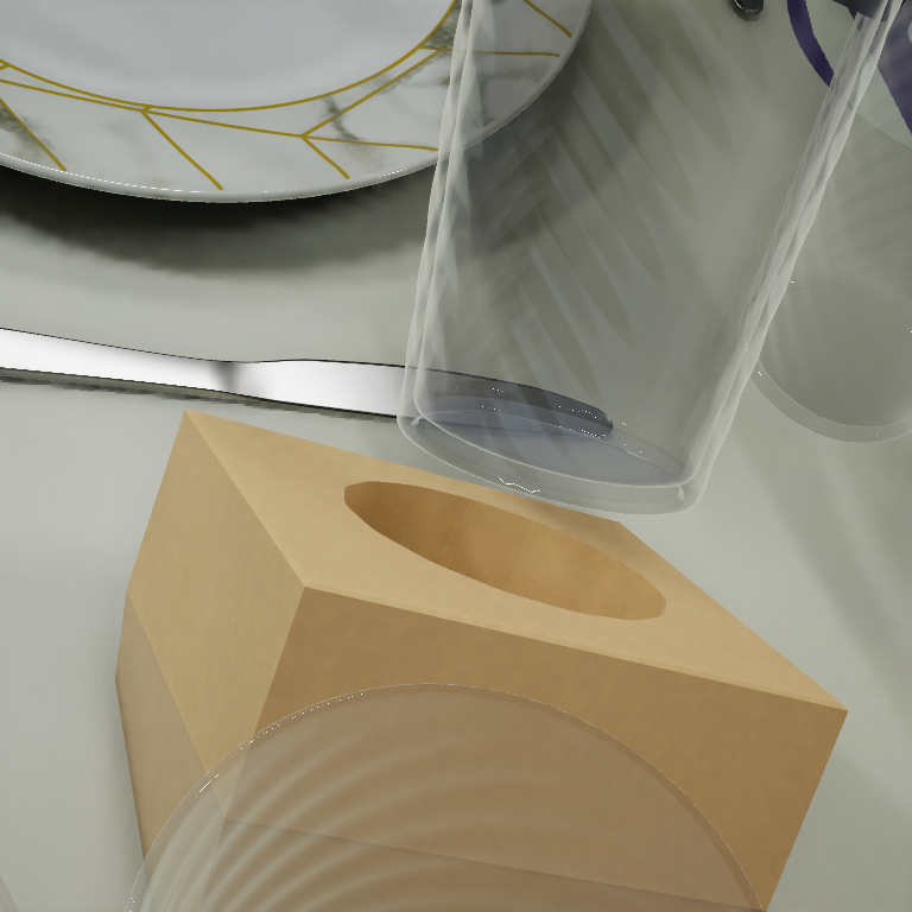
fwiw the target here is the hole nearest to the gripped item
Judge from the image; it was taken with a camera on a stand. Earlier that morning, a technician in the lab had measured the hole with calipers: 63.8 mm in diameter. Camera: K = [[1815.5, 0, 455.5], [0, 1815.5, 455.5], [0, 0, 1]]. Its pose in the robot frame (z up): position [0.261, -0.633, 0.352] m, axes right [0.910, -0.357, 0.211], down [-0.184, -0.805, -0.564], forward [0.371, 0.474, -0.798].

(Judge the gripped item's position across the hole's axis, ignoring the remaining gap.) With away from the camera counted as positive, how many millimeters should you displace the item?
3.1 mm
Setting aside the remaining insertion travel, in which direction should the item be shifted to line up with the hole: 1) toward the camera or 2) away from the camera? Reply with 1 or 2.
2
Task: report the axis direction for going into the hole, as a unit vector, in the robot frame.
[-0.40, -0.54, -0.74]
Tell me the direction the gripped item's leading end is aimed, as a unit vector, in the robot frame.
[-0.30, -0.55, -0.78]
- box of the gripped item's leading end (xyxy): [395, 407, 698, 518]
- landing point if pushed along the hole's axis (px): (513, 553)
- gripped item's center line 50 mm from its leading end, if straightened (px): (643, 199)
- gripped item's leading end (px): (547, 459)
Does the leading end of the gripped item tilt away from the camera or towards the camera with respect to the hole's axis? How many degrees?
away, 4 deg
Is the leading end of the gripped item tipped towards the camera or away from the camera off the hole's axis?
away
